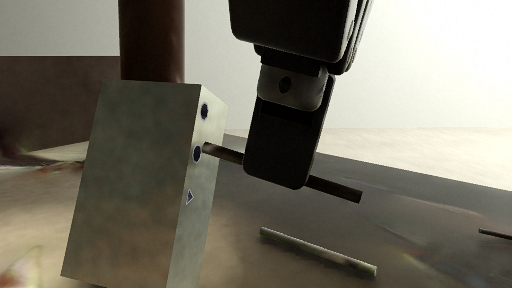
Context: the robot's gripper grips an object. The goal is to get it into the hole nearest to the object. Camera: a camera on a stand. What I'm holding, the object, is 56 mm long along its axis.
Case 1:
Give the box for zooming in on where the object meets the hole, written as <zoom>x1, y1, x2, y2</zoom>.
<zoom>150, 110, 250, 210</zoom>
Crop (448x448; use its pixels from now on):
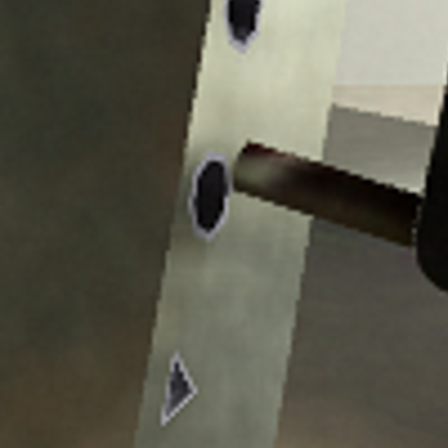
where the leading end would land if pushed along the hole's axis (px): (227, 164)
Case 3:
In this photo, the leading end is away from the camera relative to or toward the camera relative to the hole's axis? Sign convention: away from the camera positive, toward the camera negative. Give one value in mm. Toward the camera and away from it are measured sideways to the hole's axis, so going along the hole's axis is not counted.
+2.3
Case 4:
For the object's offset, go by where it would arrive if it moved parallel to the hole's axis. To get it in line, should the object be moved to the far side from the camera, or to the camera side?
To the camera side, 2.3 mm.
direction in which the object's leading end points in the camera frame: [-0.93, -0.29, 0.24]
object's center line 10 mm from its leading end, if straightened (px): (362, 179)
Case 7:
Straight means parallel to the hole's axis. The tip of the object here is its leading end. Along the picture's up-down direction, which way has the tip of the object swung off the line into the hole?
Upward
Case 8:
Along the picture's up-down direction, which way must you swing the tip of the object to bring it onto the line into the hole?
Downward
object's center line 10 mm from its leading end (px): (359, 204)
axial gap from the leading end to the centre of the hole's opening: 1.4 mm
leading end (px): (243, 166)
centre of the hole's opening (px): (210, 195)
